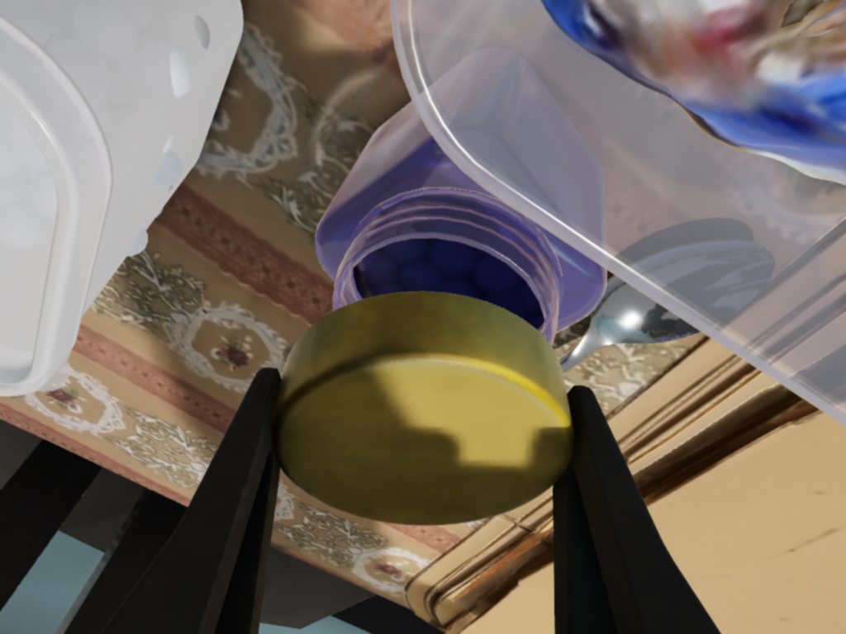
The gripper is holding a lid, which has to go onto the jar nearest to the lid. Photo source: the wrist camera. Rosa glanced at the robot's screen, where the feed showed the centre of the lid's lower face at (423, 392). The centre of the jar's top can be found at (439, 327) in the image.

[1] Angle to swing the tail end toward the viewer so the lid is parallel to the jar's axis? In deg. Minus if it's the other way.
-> 2

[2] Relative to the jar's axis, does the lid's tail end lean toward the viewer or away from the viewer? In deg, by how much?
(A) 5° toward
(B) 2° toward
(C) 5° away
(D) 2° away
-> D

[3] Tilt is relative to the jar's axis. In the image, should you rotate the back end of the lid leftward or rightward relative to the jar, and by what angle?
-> Leftward, 11°

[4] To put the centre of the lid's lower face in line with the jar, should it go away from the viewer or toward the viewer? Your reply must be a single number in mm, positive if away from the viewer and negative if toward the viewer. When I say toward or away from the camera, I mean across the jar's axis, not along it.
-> 0
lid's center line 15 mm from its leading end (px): (421, 454)
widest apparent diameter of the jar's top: 224 px
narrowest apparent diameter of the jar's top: 164 px
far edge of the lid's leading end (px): (402, 465)
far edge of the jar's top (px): (419, 397)
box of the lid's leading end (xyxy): [285, 290, 562, 466]
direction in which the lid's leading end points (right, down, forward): [0.02, -0.70, 0.71]
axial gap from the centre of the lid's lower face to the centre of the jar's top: 21 mm
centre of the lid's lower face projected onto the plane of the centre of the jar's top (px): (441, 326)
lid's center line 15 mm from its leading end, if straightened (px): (407, 450)
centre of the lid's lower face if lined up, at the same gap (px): (421, 392)
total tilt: 11°
